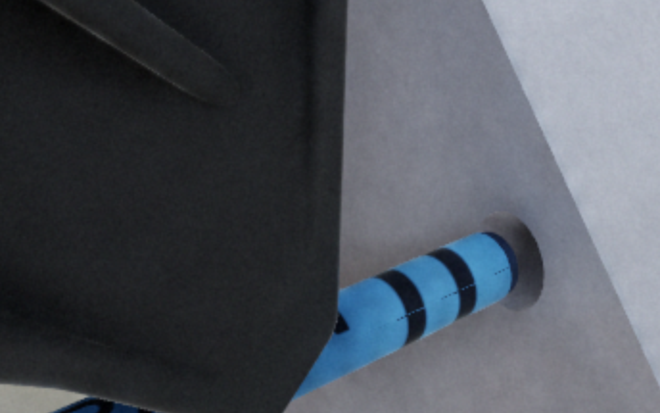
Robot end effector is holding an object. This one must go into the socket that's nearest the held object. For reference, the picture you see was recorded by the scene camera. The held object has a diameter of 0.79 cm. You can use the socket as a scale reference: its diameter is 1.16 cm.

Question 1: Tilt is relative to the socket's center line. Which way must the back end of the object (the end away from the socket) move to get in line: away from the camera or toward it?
Away from the camera

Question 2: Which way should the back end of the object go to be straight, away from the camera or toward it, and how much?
Away from the camera, 2 degrees.

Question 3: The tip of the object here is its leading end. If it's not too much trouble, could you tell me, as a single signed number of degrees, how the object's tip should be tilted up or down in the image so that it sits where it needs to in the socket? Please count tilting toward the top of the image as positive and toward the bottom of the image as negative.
-4°

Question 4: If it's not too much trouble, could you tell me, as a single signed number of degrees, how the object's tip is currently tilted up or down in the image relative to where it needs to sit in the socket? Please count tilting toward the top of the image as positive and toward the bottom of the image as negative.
+4°

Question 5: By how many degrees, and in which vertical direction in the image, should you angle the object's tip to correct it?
4° down
